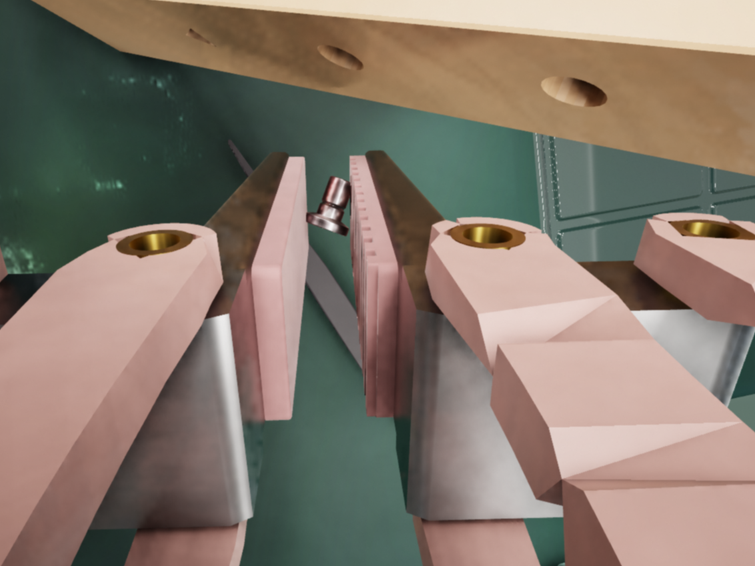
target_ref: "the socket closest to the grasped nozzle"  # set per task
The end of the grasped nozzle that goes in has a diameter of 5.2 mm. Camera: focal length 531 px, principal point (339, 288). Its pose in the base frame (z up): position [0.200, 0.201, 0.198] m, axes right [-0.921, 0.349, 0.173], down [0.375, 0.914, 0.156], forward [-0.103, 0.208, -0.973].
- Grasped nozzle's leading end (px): (342, 180)
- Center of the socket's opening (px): (340, 57)
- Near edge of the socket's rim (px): (342, 49)
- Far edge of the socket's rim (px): (338, 65)
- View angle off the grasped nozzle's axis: 86 degrees
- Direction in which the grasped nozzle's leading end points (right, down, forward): [0.35, -0.93, -0.11]
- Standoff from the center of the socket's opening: 21 mm
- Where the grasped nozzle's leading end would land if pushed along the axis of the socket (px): (381, 79)
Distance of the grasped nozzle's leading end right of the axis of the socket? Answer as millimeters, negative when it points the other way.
+9
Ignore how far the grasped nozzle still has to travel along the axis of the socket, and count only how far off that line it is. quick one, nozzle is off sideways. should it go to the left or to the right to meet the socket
to the left
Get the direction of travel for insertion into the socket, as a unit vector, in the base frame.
[-0.68, -0.74, 0.00]
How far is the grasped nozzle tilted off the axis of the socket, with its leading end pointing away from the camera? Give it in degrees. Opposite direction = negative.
-2
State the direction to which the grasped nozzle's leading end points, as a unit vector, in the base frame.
[-0.66, -0.75, 0.03]
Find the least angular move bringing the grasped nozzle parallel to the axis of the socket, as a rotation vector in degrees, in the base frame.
[1, -1, -1]
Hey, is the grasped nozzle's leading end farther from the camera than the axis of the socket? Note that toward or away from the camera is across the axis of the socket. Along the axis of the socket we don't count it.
Yes
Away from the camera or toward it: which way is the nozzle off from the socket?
away
